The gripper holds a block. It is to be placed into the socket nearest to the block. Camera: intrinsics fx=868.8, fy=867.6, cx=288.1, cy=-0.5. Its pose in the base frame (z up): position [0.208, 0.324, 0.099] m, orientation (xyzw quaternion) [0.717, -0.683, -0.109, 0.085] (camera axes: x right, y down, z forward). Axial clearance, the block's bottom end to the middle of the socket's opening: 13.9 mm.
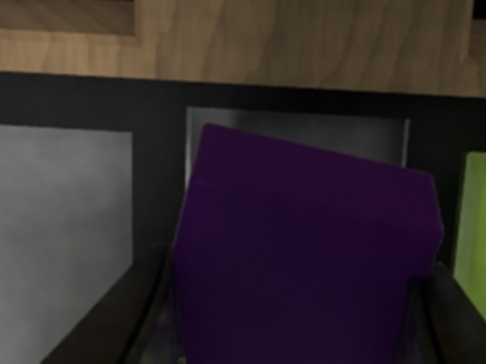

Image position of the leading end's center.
x=291, y=237
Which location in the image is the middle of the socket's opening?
x=292, y=212
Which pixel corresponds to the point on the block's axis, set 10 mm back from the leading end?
x=288, y=296
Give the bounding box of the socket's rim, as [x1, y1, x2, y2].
[183, 105, 410, 313]
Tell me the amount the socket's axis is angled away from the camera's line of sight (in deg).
30
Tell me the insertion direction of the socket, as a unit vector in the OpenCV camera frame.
[0.04, -0.27, 0.96]
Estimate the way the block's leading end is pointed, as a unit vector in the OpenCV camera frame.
[0.04, -0.41, 0.91]
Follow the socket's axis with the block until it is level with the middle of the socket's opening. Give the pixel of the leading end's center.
x=295, y=182
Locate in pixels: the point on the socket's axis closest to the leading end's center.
x=288, y=270
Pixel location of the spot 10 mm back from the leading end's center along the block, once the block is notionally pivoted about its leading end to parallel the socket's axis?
x=287, y=285
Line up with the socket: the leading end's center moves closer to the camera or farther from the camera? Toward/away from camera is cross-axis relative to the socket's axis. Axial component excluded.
farther
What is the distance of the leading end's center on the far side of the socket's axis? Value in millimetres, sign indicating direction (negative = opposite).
-5
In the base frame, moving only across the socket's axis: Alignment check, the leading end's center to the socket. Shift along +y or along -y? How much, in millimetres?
0 mm
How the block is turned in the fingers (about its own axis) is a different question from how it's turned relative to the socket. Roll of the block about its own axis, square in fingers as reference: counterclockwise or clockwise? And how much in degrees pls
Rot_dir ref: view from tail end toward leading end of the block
12° clockwise
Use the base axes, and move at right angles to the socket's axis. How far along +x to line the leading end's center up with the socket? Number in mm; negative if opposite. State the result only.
-5
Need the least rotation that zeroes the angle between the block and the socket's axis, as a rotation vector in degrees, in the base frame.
[-1, 8, 0]
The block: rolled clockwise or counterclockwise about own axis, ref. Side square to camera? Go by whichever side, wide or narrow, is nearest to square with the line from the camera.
clockwise
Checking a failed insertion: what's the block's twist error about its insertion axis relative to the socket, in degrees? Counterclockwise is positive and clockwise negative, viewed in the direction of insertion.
-12°
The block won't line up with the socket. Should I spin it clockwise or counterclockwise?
Spin it 12° counterclockwise.
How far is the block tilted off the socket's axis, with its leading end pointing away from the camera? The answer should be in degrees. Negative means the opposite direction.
-8
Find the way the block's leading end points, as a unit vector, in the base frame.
[0.14, 0.01, -0.99]
